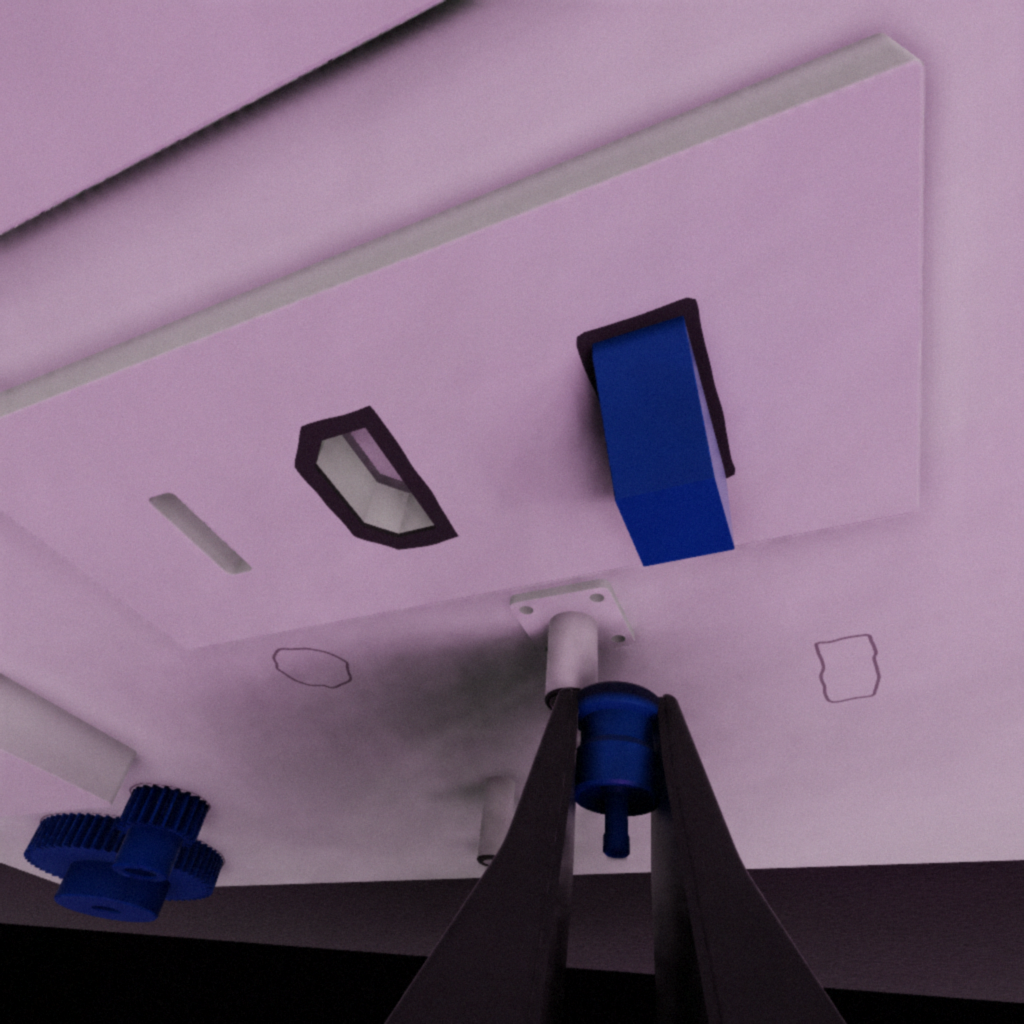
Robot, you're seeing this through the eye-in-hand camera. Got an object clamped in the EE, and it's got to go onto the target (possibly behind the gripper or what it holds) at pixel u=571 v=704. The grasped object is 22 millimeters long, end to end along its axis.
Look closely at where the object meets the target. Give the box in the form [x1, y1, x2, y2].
[510, 580, 780, 850]
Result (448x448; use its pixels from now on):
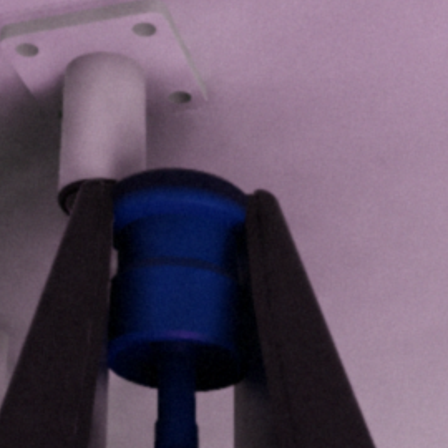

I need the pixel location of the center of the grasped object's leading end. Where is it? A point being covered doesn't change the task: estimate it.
(177, 203)

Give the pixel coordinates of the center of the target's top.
(101, 206)

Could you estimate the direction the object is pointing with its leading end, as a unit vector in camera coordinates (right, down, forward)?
[0.11, -0.72, 0.68]

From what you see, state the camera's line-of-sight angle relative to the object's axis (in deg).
62°

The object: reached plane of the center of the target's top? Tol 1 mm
yes

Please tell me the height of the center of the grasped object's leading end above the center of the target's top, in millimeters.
0.5 mm

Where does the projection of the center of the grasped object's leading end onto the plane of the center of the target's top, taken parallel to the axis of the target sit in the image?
(177, 198)

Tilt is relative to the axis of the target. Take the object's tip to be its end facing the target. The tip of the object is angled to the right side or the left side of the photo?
It is angled to the right side.

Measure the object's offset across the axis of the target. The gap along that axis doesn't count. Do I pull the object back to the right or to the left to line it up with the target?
left

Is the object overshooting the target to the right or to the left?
right

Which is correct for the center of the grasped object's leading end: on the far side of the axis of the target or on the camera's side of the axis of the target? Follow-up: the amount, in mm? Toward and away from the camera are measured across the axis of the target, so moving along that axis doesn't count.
camera's side, 1.9 mm

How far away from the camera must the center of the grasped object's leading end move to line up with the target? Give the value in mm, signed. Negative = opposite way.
1.9

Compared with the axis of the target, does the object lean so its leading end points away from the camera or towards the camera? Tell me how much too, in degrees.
0°

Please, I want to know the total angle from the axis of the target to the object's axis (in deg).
2°
